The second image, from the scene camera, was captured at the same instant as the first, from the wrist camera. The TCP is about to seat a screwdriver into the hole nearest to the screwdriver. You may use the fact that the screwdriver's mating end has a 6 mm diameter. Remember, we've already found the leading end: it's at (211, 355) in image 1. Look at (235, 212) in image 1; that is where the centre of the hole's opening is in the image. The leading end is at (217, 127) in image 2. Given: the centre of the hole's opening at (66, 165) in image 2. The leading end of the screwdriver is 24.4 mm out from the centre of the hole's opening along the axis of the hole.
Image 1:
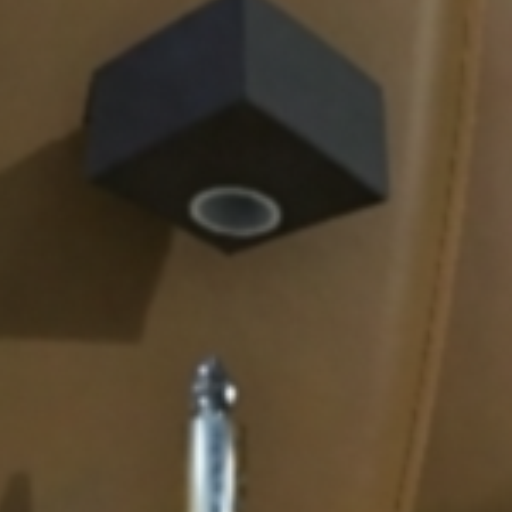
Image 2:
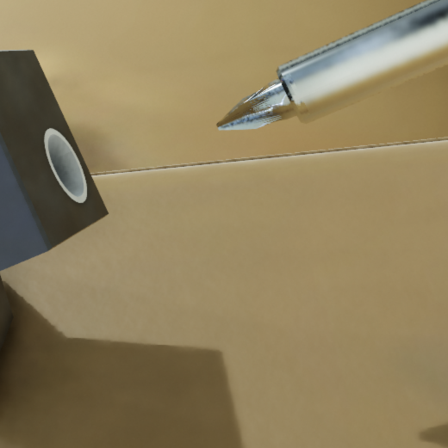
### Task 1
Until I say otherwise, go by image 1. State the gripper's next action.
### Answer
Tilt the screwdriver's rear end 3° to the left and 4° nearer to the camera, pivoting on its leading end. Move the screwdriver 3 mm to the right and 3 mm nearer to the camera. Then guide it straight in.
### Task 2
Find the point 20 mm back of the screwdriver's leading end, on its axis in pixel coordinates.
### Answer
(212, 483)
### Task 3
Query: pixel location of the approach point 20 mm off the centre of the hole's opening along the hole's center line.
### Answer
(232, 321)
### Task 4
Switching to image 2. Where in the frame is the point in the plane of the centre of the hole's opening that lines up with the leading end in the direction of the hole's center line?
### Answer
(77, 188)
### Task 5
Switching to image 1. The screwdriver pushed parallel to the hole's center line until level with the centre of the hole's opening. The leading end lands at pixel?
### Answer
(216, 221)
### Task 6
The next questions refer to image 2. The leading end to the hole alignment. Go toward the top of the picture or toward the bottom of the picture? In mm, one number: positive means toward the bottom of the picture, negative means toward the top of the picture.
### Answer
-4
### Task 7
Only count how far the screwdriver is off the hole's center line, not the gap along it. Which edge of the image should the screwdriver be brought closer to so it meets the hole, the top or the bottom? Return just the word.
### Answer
top
